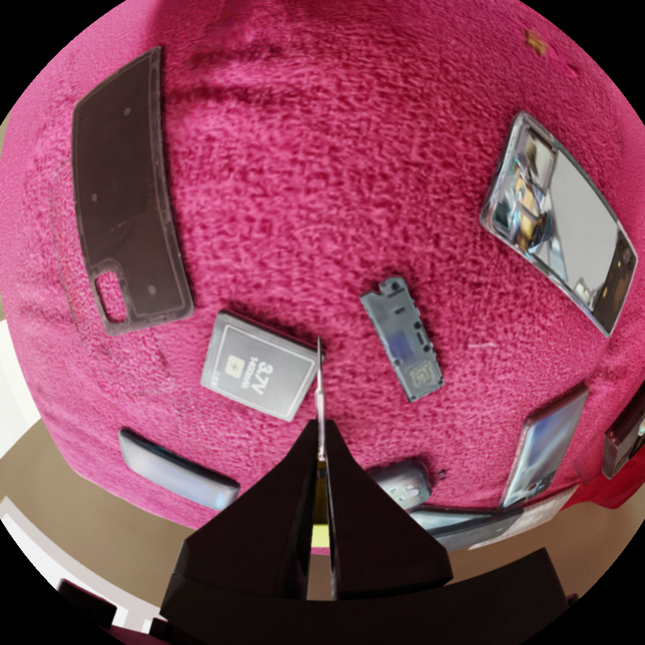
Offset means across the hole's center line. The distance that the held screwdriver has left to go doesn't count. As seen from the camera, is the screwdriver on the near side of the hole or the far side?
far
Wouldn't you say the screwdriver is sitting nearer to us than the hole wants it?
No
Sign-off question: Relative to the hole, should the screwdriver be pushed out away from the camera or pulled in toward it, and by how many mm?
In toward the camera, 3 mm
